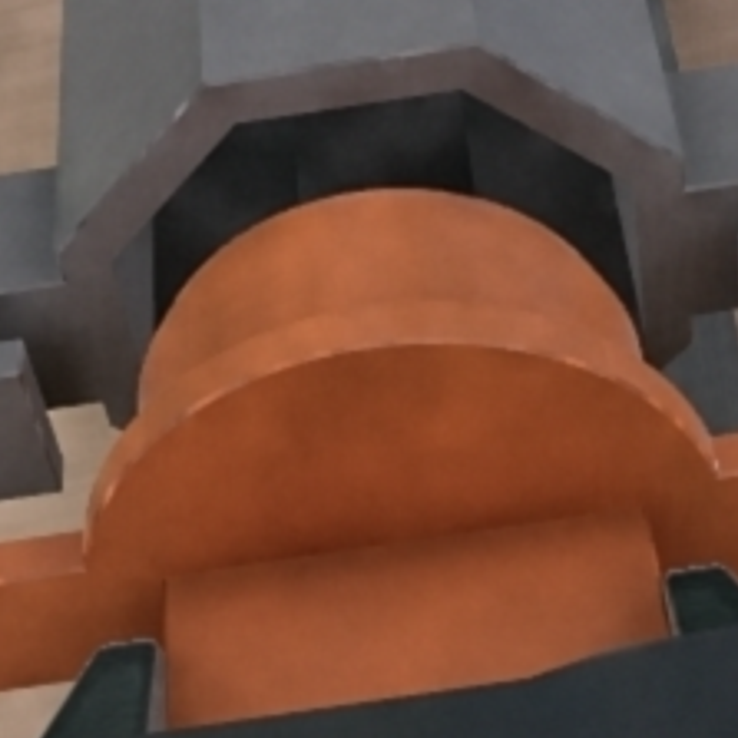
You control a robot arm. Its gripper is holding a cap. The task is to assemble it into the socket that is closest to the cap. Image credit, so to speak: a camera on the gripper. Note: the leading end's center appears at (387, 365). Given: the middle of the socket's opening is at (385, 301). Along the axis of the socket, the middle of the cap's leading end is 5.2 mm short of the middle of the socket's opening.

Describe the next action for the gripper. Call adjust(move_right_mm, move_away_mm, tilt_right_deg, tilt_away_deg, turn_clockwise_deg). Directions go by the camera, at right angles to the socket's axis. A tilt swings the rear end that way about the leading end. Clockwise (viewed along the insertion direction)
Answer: adjust(0.3, -1.9, 0, 2, 0)
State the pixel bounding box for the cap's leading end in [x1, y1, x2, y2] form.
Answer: [150, 181, 621, 526]
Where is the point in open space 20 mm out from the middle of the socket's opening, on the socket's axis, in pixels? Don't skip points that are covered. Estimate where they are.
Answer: (405, 493)
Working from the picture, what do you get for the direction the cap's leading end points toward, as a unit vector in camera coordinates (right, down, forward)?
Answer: [-0.07, -0.68, 0.73]
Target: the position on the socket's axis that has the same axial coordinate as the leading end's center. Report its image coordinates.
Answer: (390, 347)
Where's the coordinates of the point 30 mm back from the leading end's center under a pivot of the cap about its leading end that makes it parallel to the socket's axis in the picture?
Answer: (420, 678)
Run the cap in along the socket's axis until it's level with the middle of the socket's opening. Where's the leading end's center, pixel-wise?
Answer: (383, 318)
